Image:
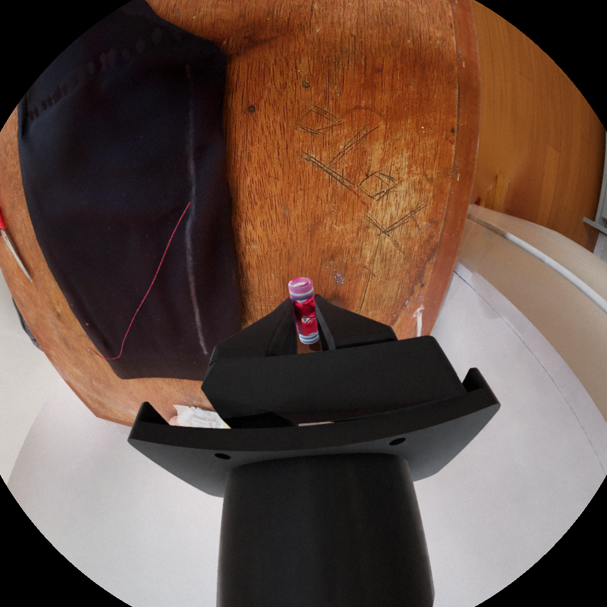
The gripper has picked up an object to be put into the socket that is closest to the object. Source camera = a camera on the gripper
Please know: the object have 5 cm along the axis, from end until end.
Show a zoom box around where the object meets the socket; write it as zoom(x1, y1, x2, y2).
zoom(250, 260, 370, 380)
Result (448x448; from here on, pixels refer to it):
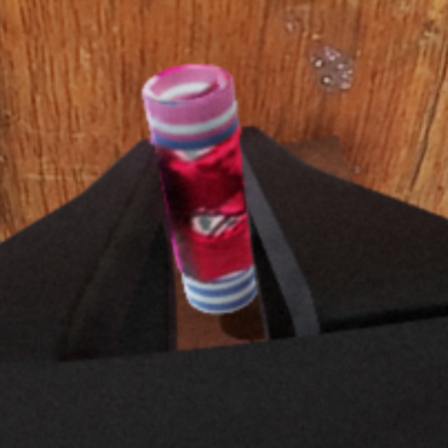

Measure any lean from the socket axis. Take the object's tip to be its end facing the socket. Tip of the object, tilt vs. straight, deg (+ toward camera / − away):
-10.7°
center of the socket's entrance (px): [257, 316]
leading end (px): [222, 291]
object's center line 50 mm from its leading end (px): [186, 82]
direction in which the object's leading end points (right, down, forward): [0.12, 0.70, 0.70]
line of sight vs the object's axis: 37.2°
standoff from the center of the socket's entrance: 0.9 cm
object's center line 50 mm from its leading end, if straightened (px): [179, 49]
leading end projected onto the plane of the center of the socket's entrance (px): [228, 323]
